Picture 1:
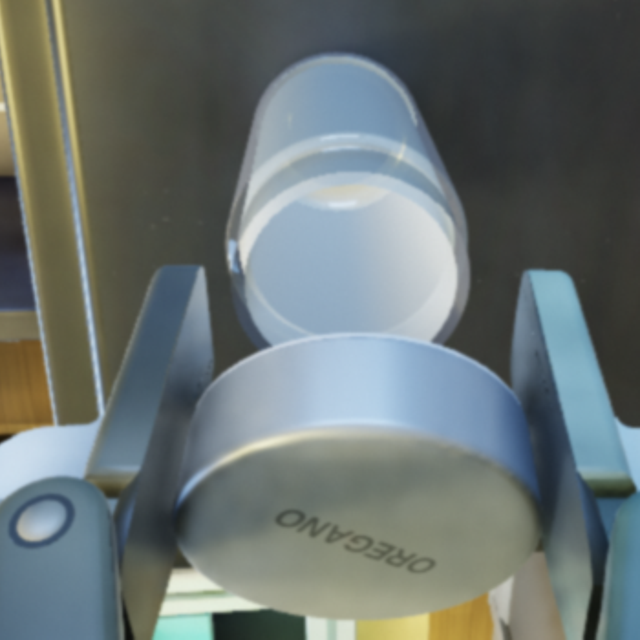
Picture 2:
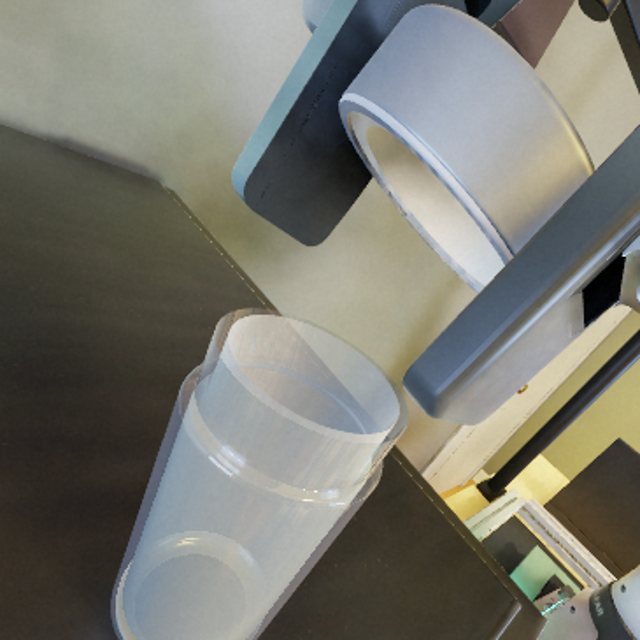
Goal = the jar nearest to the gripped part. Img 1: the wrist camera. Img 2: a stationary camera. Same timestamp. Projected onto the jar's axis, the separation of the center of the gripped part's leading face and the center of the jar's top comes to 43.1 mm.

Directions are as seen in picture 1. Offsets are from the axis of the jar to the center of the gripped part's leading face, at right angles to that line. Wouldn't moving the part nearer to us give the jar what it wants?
Yes
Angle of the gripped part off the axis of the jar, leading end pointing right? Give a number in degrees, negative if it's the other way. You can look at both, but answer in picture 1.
5
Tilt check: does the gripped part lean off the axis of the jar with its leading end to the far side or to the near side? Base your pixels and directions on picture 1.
near side
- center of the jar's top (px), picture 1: (348, 253)
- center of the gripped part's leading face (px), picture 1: (359, 443)
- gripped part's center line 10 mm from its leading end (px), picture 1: (358, 512)
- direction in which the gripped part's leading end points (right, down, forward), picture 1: [-0.01, -0.63, 0.77]
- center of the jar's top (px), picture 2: (296, 415)
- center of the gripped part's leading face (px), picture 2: (435, 224)
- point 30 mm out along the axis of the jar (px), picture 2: (367, 286)
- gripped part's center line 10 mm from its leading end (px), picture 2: (481, 175)
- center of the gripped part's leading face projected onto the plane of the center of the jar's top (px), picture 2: (323, 412)
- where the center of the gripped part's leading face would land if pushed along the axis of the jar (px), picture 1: (348, 292)
